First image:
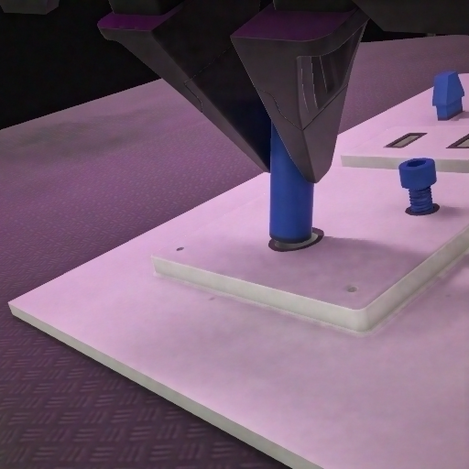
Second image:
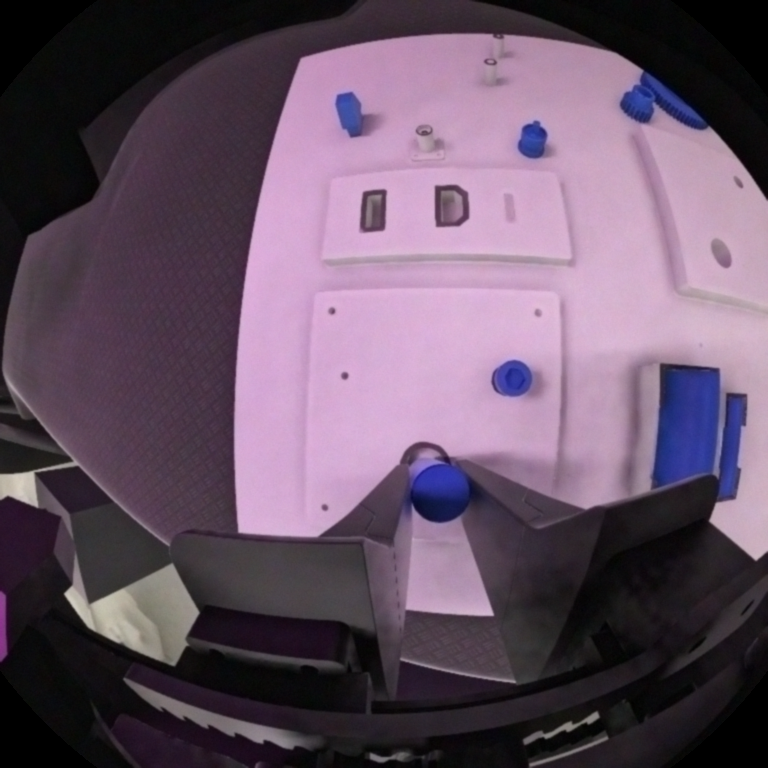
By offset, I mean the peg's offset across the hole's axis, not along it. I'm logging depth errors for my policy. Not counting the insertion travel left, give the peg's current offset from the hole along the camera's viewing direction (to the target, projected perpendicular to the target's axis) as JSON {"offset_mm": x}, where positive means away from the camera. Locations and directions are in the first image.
{"offset_mm": -2.6}

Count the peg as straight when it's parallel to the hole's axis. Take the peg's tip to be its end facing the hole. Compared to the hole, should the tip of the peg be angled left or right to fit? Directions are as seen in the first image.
Right.

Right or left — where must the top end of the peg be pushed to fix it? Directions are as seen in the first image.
It must be pushed to the left.

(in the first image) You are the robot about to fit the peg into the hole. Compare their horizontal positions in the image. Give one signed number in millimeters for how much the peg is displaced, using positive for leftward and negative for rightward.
+1.8 mm
